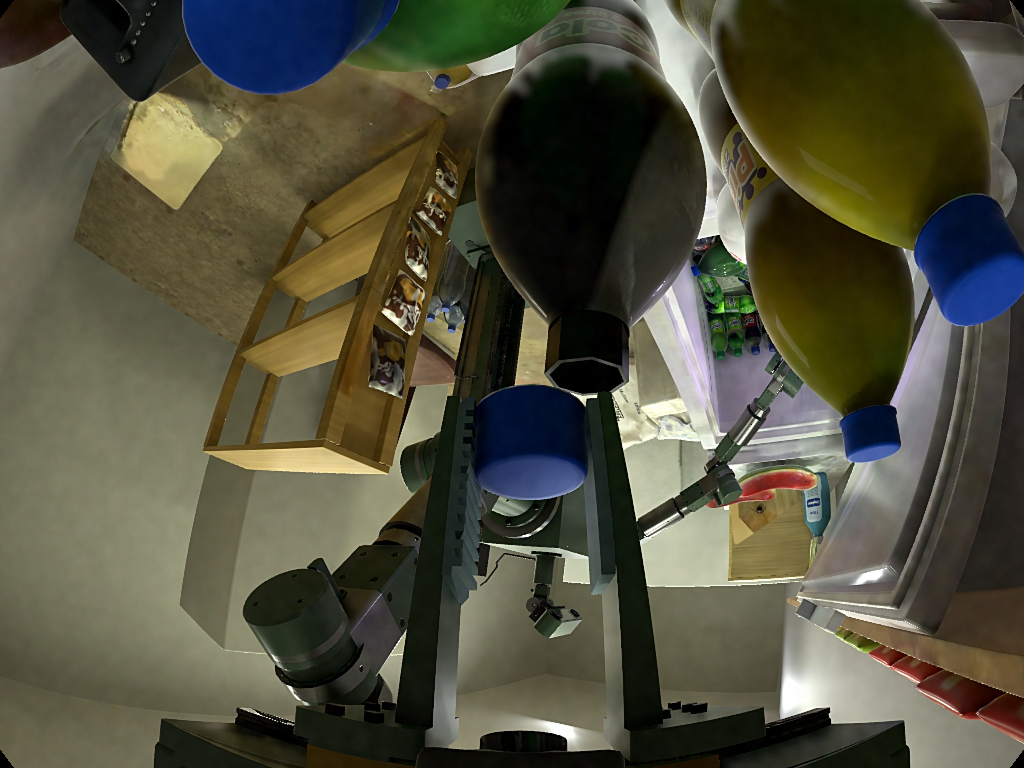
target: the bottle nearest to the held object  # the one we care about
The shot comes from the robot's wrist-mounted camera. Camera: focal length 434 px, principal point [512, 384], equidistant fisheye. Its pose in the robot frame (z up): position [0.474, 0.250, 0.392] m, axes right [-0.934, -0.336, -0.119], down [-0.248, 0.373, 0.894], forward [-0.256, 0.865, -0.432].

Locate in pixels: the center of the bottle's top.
[586, 378]
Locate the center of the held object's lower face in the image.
[530, 419]
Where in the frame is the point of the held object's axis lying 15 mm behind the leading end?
[530, 468]
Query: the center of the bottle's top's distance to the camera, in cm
12.8 cm
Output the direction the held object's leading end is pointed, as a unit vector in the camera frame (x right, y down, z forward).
[0.01, -0.79, 0.62]
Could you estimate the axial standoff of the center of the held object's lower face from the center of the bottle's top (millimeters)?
15 mm
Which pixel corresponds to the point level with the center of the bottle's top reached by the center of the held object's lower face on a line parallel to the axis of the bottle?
[535, 370]
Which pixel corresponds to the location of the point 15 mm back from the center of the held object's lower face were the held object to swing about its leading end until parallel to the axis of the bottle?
[524, 472]
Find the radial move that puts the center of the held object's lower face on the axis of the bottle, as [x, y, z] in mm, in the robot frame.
[-15.0, -3.7, 0.0]
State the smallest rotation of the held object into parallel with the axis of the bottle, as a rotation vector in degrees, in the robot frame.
[-14, 1, 0]
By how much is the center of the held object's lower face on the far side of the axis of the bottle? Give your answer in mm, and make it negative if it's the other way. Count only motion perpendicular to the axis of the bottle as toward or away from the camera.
-3
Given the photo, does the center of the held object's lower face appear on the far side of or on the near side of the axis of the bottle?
Near side
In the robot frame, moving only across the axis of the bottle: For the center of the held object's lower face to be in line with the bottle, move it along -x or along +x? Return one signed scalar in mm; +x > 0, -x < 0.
-15
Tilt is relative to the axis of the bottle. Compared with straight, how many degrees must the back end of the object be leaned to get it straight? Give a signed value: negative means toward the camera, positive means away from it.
+12°
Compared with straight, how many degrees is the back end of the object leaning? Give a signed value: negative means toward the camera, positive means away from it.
-12°
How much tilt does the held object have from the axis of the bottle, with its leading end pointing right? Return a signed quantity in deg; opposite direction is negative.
-7
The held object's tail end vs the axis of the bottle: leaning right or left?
Right
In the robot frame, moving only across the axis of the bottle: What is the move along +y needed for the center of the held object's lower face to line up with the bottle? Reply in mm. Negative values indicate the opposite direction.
-4
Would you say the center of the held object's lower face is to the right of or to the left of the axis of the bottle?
Left
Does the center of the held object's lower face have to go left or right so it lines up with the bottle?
Right
